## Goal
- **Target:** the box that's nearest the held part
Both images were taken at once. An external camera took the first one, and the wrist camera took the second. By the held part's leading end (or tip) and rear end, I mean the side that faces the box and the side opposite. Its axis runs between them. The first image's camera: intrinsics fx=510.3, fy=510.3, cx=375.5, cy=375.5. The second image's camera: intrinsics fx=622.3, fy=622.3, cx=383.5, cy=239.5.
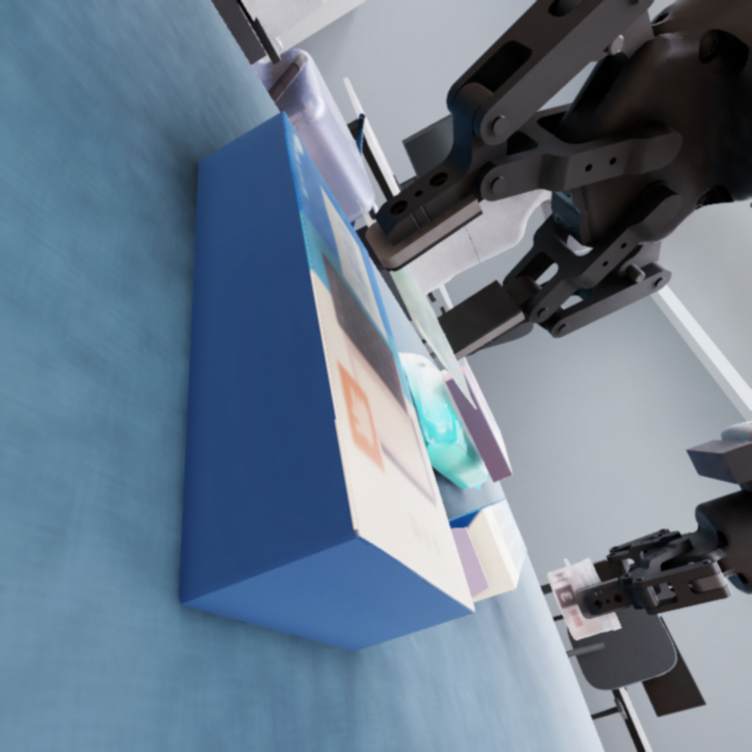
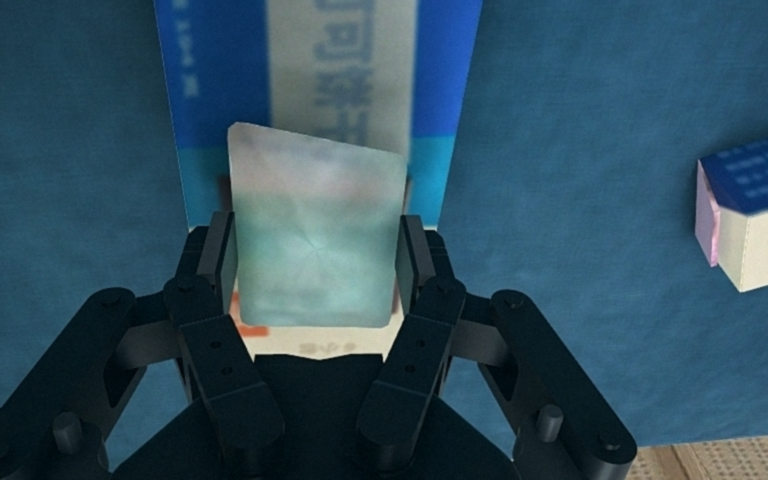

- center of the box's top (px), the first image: [367, 324]
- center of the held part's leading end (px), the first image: [412, 303]
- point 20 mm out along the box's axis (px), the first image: [411, 303]
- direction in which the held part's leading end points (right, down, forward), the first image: [-0.85, 0.49, 0.20]
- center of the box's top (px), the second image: [318, 197]
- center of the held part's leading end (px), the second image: [318, 236]
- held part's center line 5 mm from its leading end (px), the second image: [318, 245]
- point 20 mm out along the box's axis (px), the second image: [320, 233]
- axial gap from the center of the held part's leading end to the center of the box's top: 0.0206 m
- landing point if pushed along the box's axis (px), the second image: [316, 199]
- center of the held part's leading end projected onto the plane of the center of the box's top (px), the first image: [366, 324]
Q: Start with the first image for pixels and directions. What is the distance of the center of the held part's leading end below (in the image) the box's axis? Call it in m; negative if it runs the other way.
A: 0.0000
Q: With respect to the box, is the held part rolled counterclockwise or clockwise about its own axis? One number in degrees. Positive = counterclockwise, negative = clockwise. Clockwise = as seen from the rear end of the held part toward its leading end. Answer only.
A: 0
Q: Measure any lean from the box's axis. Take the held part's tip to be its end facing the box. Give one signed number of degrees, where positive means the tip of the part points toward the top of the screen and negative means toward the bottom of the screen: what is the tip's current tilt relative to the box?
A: -6
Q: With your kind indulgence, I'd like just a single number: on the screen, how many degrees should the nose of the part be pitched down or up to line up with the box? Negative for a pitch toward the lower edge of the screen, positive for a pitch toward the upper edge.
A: +6°
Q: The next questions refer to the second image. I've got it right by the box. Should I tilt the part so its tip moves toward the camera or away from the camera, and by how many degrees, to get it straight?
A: Tip toward the camera, 5°
